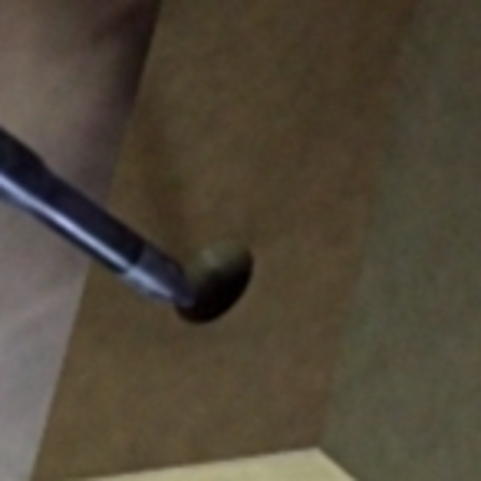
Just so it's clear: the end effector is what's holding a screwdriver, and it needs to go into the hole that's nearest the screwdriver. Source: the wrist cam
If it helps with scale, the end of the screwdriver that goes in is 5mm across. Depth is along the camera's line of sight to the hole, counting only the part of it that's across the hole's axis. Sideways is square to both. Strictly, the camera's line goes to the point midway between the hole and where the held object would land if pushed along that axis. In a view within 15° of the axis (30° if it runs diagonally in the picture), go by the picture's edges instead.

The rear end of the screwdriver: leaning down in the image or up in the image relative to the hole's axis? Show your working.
Leading end at [191, 300]
20 mm back along its center line: [70, 213]
If it were straight, that would be at [77, 201]
The difference has a component of 14.5 px down in the image
At about 9.71 px/mm, that's 14.5 / 9.71 = 1.5 mm
Its rear end leans asin(1.5 / 20) = 4° that way, so its leading end points up in the image
Answer: down
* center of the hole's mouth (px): [213, 282]
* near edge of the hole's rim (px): [237, 303]
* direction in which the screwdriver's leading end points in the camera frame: [0.60, 0.43, 0.68]
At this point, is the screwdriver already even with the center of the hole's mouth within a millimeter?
yes
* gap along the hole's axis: 0.8 mm
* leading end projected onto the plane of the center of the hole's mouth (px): [195, 303]
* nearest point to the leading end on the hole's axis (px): [209, 278]
